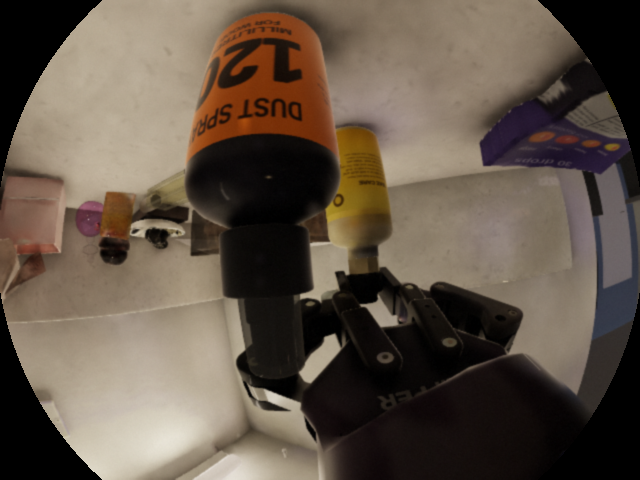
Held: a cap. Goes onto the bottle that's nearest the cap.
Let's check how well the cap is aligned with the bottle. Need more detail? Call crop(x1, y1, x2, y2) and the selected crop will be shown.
crop(300, 240, 400, 340)
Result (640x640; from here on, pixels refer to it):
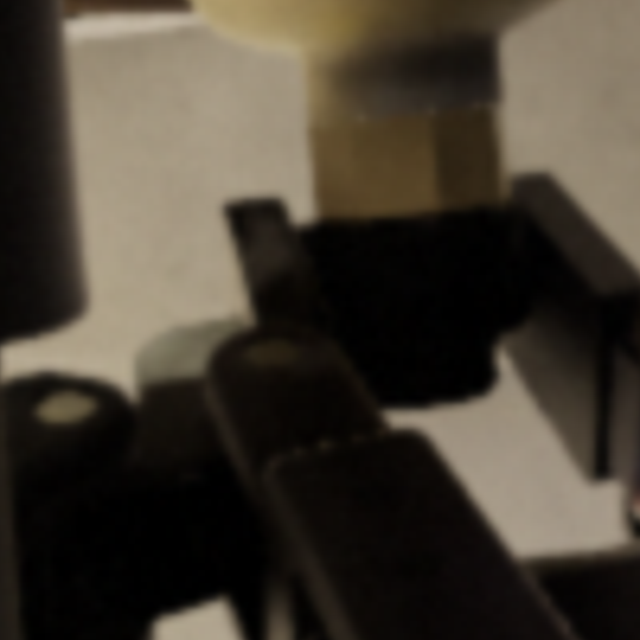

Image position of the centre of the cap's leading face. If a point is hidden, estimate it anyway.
(400, 215)

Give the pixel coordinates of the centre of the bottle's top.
(415, 208)

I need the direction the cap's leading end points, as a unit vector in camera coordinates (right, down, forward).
[-0.09, -0.99, 0.11]

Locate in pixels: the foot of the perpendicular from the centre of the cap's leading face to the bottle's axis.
(415, 215)

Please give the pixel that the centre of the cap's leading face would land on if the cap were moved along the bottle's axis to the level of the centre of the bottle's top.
(400, 208)
